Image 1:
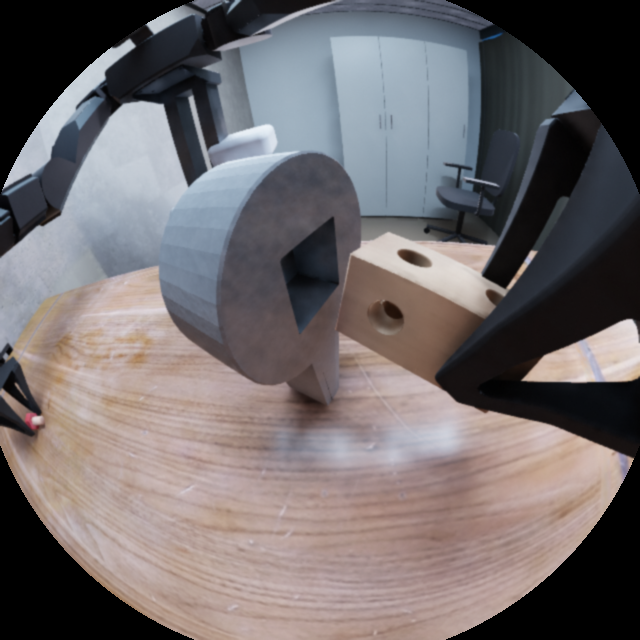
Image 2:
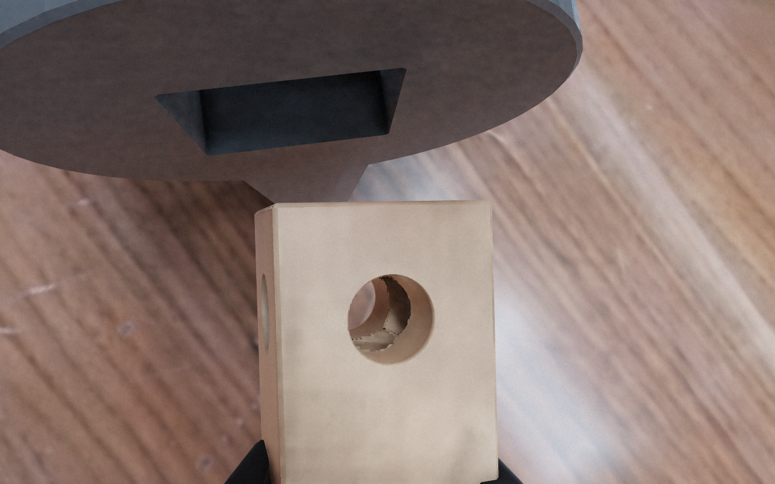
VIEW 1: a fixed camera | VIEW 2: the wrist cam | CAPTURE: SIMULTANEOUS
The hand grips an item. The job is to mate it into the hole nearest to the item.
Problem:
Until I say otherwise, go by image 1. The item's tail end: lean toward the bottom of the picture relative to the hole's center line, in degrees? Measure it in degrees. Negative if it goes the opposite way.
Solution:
9
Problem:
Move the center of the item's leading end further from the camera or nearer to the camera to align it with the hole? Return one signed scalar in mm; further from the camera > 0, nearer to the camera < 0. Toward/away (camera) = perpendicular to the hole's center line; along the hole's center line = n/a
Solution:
-8.7
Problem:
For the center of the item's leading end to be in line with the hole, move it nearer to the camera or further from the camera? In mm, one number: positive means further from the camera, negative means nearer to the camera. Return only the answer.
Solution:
-8.7
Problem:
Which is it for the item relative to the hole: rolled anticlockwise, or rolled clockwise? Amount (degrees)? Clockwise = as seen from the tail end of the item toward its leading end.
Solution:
11° clockwise
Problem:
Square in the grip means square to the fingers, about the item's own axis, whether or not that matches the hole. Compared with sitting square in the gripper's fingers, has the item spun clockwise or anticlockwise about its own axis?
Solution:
clockwise
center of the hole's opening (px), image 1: (316, 274)
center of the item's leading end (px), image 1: (362, 278)
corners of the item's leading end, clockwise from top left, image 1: (349, 252), (387, 231), (370, 295), (334, 330)
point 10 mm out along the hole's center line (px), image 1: (342, 281)
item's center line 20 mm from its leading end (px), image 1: (413, 302)
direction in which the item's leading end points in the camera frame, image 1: [-0.81, -0.45, 0.38]
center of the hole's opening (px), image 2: (292, 118)
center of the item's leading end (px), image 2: (360, 206)
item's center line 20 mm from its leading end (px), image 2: (364, 337)
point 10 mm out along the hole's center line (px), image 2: (300, 185)
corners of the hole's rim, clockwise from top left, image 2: (152, 95), (407, 67), (388, 134), (207, 155)
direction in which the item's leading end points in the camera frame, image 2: [-0.03, -1.00, -0.02]
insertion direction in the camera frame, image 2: [-0.14, -0.99, 0.09]
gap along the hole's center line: 13.6 mm
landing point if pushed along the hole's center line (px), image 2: (348, 118)
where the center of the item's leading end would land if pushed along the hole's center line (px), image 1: (329, 269)
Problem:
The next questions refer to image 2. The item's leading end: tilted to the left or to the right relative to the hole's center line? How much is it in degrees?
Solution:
6° right
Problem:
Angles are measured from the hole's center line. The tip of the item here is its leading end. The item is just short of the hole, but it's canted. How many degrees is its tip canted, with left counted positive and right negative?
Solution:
-6°
